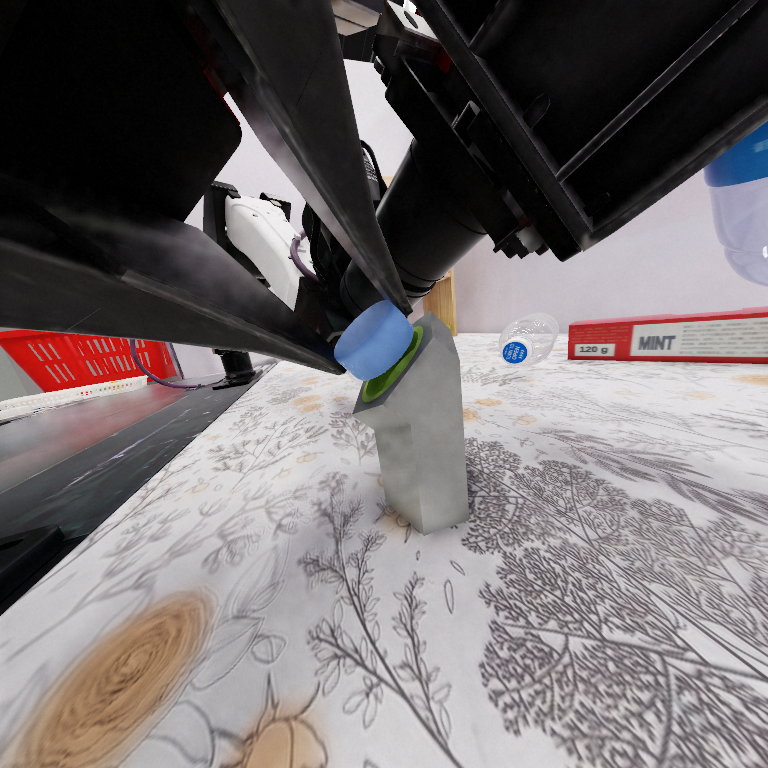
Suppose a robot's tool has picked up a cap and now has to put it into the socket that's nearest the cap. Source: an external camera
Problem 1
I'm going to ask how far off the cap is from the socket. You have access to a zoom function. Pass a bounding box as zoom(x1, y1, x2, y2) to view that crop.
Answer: zoom(300, 300, 440, 440)
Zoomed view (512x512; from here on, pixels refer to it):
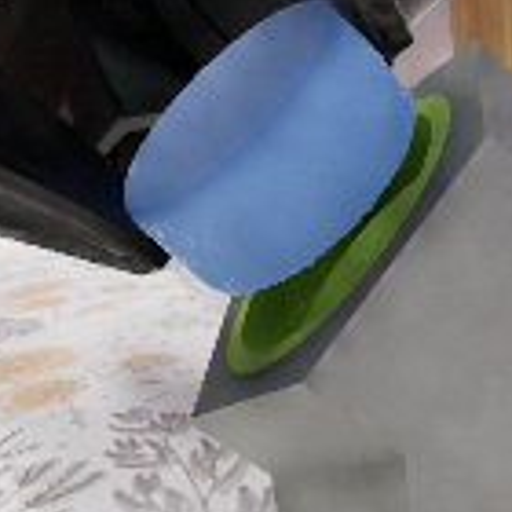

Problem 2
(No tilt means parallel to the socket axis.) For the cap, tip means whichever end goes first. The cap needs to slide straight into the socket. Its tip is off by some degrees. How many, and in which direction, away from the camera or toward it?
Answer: 13 degrees, away from the camera.

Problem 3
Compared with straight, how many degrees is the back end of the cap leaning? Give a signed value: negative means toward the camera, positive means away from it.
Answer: -13°

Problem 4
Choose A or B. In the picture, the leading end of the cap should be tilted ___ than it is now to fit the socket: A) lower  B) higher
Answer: B

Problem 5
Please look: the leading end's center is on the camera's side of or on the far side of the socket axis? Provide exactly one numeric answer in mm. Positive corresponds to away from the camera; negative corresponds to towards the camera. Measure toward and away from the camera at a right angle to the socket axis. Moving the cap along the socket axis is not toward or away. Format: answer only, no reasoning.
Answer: -1.0

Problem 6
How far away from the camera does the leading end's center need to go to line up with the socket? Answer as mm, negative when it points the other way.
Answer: 1.0

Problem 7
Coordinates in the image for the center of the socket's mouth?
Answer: (330, 231)

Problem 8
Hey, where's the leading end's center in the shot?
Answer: (302, 185)

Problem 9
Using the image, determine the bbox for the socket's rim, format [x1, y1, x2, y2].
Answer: [241, 114, 431, 352]

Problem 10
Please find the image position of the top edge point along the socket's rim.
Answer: (421, 114)

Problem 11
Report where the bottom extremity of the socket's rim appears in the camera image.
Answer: (242, 344)

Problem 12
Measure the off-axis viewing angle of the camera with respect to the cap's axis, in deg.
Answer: 65°

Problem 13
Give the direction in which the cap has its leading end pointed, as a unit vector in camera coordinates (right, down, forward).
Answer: [0.63, 0.58, 0.51]

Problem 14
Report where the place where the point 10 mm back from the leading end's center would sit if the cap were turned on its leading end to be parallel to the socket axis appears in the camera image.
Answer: (234, 132)

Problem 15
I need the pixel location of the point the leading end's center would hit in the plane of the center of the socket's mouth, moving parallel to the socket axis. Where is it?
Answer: (343, 218)

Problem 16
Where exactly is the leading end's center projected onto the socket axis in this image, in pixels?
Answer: (289, 199)
